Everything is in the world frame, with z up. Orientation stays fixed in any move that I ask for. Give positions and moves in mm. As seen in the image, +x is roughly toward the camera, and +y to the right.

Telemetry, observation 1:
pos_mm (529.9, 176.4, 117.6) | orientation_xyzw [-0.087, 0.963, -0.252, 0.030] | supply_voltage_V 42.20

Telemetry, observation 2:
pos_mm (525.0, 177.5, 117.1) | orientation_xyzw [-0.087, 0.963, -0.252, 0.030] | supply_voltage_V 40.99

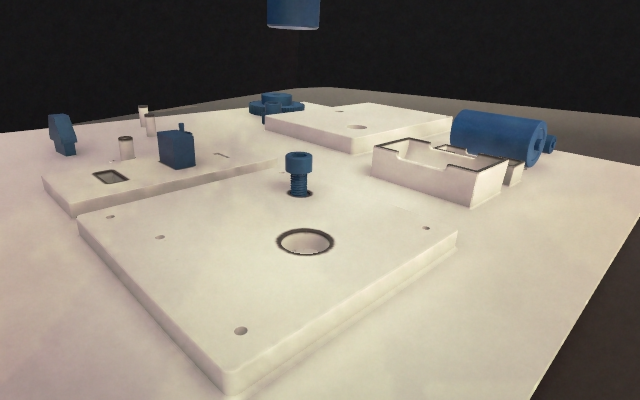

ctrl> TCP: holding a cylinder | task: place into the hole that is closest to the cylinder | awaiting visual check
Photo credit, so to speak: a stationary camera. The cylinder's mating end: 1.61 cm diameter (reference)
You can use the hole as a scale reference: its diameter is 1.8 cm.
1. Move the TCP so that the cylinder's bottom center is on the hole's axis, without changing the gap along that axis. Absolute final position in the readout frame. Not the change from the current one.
(528.1, 183.2, 117.1)

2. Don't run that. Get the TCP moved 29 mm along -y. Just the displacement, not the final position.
(0.0, -29.0, 0.0)

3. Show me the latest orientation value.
[-0.087, 0.963, -0.252, 0.030]

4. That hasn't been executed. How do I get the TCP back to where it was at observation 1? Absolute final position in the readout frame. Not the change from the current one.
(529.9, 176.4, 117.6)
